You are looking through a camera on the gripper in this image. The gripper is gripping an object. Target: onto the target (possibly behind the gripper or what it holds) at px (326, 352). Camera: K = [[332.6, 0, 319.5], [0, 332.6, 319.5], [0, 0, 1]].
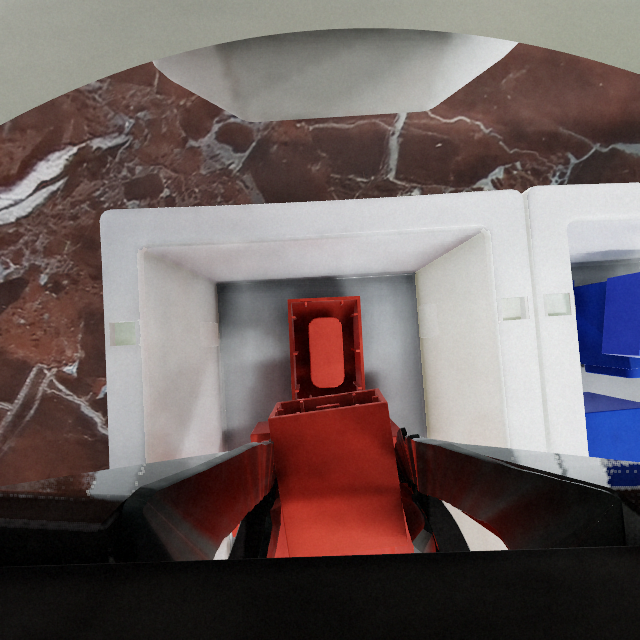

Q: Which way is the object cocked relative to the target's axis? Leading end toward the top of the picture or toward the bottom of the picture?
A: up

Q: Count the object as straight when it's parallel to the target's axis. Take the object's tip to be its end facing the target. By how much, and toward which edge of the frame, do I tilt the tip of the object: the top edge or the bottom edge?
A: 4° toward the bottom edge

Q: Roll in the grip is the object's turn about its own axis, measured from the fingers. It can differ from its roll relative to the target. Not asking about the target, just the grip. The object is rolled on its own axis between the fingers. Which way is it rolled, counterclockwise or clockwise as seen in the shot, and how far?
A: Counterclockwise, 5°

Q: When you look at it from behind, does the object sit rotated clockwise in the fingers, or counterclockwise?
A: counterclockwise

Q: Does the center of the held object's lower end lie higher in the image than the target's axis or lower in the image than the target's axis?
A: lower

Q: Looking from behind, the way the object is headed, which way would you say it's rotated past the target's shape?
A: Counterclockwise.

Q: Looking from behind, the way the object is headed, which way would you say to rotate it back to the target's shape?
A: Clockwise.

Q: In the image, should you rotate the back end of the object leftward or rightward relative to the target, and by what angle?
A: Rightward, 3°

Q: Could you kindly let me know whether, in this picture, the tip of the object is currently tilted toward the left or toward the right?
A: The tip is tilted toward the right.
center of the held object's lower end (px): (336, 455)
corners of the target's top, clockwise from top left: (286, 298), (360, 295), (366, 406), (292, 411)
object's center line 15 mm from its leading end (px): (337, 480)
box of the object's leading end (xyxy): [276, 387, 396, 522]
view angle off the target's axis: 4°
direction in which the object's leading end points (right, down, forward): [0.03, -0.03, 1.00]

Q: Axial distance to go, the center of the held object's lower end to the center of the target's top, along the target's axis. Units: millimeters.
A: Can't tell exactly from nearly end-on: roughly 32 to 47 mm. A side view would help.
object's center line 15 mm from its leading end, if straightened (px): (341, 476)
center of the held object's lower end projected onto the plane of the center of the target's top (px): (329, 422)
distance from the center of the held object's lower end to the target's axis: 30.0 mm
